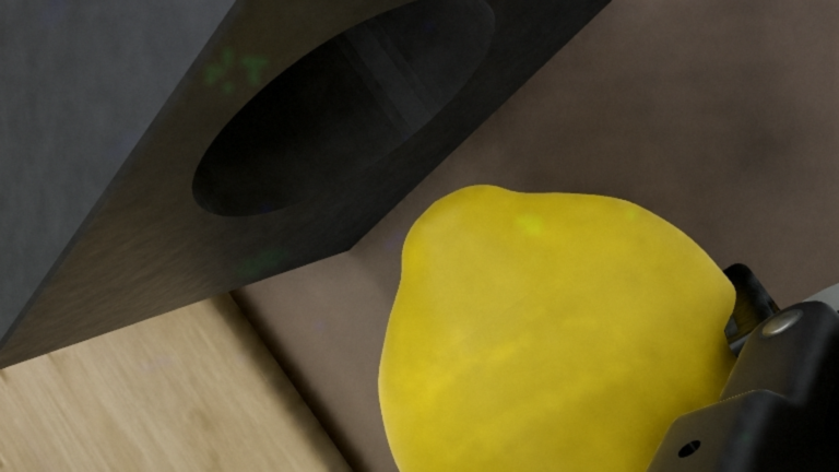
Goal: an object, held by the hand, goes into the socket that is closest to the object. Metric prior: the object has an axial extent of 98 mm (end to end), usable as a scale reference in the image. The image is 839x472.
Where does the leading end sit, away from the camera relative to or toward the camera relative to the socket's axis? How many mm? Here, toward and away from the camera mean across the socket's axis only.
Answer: toward, 16.9 mm

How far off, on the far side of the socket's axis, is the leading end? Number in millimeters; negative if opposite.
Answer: -16.9

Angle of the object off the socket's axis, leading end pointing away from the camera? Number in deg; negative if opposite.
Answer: -14

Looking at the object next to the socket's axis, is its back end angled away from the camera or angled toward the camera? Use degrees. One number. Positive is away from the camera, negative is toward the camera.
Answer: 14
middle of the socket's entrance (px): [351, 118]
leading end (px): [436, 200]
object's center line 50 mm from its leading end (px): [605, 444]
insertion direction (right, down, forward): [-0.56, -0.81, 0.18]
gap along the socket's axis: 26.4 mm
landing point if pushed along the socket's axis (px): [349, 77]
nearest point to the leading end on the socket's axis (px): [428, 229]
